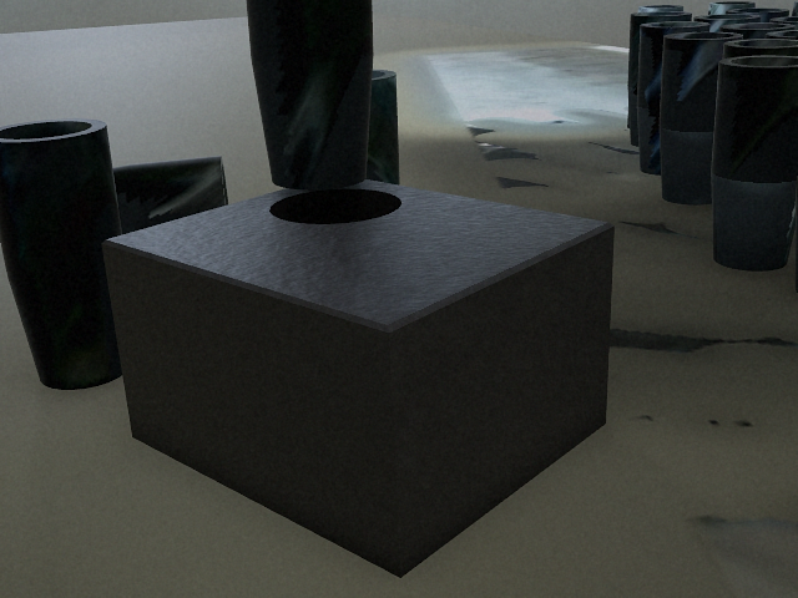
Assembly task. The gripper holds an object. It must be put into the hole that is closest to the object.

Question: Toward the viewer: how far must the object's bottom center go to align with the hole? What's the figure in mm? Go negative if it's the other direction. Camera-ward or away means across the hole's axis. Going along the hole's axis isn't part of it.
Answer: 13.5
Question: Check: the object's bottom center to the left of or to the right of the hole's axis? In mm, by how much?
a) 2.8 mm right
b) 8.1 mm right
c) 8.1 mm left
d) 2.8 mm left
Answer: d
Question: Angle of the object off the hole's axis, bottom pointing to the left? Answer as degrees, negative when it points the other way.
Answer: 1
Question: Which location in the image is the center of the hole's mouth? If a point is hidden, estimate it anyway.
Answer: (335, 205)
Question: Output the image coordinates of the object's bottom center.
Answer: (319, 178)
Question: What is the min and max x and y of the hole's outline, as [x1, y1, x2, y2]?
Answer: [269, 188, 401, 224]
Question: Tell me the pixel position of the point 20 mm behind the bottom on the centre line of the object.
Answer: (313, 77)
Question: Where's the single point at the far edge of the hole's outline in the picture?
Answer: (334, 189)
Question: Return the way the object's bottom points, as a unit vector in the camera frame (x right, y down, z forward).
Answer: [0.02, 0.94, 0.35]
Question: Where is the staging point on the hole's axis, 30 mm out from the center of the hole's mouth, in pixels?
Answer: (324, 41)
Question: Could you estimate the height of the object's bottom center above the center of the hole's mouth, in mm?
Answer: 2.0
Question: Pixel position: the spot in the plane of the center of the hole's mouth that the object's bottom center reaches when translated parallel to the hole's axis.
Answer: (320, 188)
